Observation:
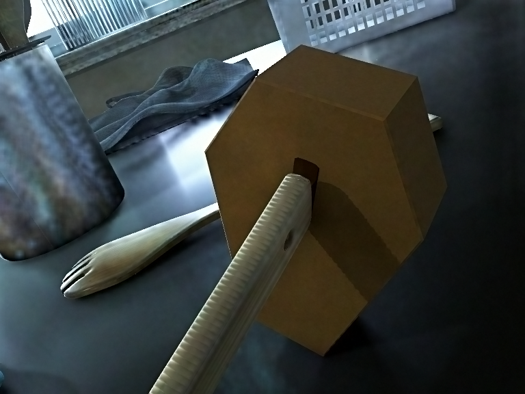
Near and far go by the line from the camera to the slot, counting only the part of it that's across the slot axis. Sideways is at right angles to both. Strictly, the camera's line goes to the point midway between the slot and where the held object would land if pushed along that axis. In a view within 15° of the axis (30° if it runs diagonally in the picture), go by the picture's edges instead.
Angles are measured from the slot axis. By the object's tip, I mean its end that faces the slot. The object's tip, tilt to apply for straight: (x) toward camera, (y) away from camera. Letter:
y
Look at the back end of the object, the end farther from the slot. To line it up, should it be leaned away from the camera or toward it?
Toward it
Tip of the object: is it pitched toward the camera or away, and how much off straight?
Toward, 13°
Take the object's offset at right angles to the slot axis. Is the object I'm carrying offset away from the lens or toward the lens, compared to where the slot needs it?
It's offset toward the lens.
